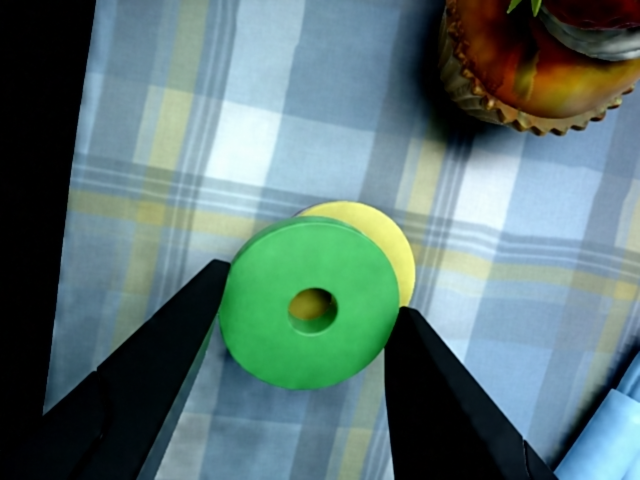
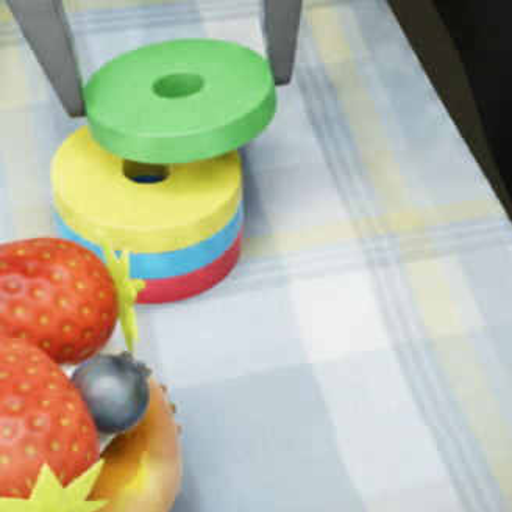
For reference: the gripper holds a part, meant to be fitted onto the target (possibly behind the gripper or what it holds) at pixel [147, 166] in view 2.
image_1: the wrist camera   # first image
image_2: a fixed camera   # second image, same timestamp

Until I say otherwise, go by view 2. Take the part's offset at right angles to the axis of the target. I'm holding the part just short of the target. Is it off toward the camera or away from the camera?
It's off away from the camera.
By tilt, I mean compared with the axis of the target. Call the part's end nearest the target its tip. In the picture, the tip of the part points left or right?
right
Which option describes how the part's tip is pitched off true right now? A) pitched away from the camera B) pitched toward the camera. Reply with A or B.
B
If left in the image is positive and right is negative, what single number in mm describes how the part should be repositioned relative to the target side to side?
+8.9 mm
